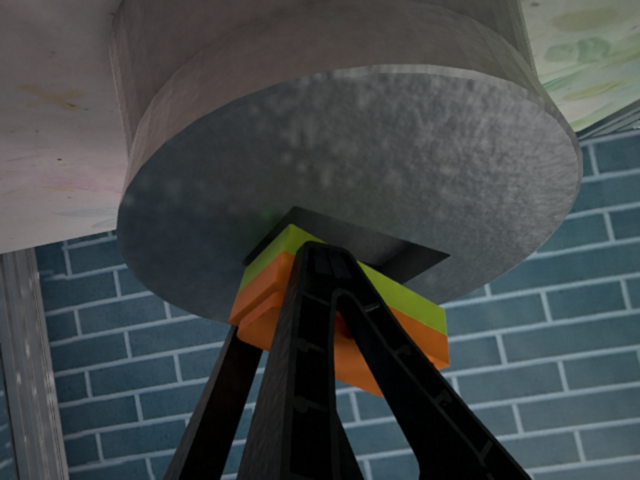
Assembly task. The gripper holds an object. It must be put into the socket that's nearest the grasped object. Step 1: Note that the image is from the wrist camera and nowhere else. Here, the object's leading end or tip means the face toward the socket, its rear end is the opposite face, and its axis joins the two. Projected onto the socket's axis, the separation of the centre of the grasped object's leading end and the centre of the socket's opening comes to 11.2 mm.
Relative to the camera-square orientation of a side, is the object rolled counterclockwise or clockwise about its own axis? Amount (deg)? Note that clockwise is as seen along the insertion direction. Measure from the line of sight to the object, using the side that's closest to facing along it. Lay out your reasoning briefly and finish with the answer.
Across its leading end, its midline runs from (265, 248) to (413, 324)
Square to the camera, that would run from (255, 279) to (439, 300)
So it's rolled about 34° clockwise
Answer: 34° clockwise
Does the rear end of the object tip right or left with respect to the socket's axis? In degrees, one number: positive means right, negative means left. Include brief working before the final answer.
Leading end at (345, 289)
20 mm back along its center line: (339, 344)
If it were straight, that would be at (355, 348)
The difference has a component of 14.4 px left
At about 3.25 px/mm, that's 14.4 / 3.25 = 4.4 mm
Its rear end leans asin(4.4 / 20) = 13° that way, so its leading end points right
Answer: -13
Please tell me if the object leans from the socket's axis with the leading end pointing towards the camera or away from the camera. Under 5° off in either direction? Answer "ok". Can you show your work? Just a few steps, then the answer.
If it were straight, the object would be seen about 66° from end-on
It's seen about 56° from end-on
Its rear end leans 66 - 56 = 10° towards the camera, so its leading end points away from the camera
Answer: Away
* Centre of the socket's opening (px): (350, 259)
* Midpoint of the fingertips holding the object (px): (292, 273)
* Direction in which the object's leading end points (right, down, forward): [0.13, -0.75, 0.65]
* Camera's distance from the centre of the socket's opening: 13.4 cm
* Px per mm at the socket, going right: 2.8
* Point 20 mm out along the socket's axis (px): (360, 312)
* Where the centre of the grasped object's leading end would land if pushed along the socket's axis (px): (341, 261)
